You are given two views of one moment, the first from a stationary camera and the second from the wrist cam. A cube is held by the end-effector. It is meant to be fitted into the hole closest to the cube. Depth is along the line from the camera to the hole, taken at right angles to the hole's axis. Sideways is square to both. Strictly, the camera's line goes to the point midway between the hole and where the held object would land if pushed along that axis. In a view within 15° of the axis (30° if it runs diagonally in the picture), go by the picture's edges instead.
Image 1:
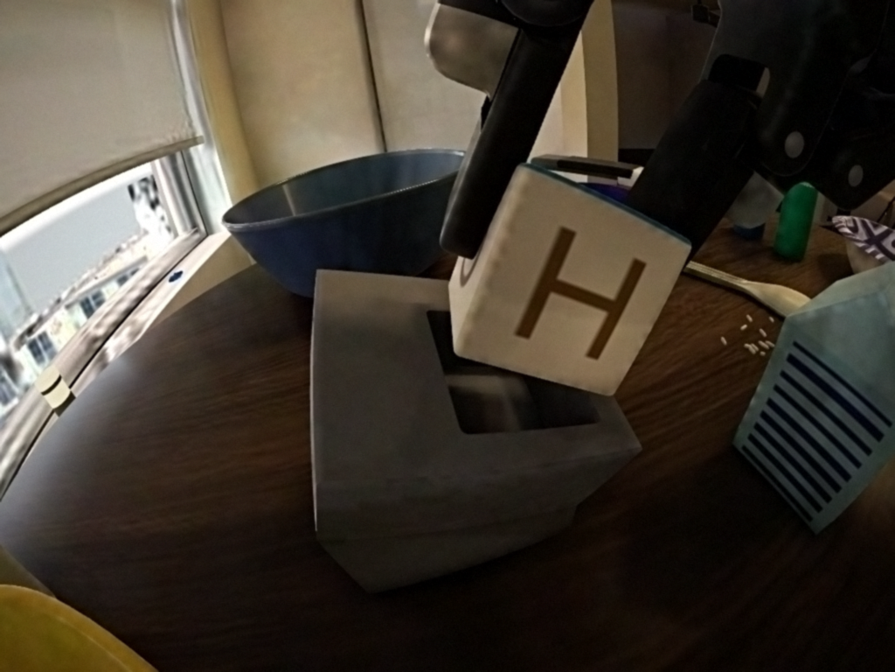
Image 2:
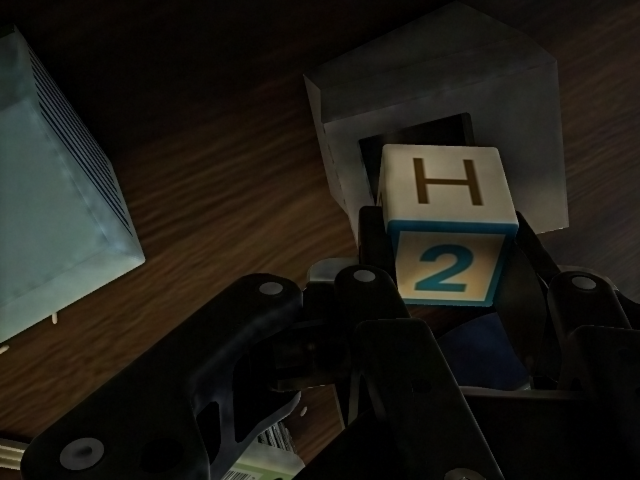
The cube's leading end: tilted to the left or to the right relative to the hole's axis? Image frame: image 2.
right
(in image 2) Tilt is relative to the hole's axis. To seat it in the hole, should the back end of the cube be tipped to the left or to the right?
right
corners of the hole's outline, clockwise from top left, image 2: (355, 140), (469, 111), (485, 210), (380, 235)
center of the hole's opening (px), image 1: (513, 365)
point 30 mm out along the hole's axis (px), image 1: (579, 244)
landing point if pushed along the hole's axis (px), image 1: (507, 365)
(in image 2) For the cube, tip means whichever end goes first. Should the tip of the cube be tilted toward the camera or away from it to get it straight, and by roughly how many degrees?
Away from the camera, 12.0°
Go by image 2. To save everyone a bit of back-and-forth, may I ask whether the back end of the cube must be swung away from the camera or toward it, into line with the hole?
Toward
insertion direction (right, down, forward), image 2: [-0.01, -0.53, 0.85]
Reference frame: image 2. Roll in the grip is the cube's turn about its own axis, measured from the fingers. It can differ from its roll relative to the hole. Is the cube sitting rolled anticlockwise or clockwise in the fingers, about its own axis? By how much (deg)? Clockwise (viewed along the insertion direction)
0.4° anticlockwise
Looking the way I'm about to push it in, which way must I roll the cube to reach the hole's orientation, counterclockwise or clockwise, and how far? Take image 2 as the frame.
Counterclockwise, 16.4°.
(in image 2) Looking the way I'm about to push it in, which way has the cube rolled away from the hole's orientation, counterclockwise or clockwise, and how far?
Clockwise, 16.4°.
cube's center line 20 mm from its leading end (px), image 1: (563, 243)
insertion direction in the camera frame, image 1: [-0.28, 0.72, 0.63]
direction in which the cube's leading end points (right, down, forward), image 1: [-0.31, 0.85, 0.43]
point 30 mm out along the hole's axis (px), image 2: (440, 228)
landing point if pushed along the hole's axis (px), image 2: (427, 175)
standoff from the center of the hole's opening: 8 mm
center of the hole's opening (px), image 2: (422, 176)
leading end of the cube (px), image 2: (432, 187)
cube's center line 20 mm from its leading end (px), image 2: (439, 238)
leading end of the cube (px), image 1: (522, 337)
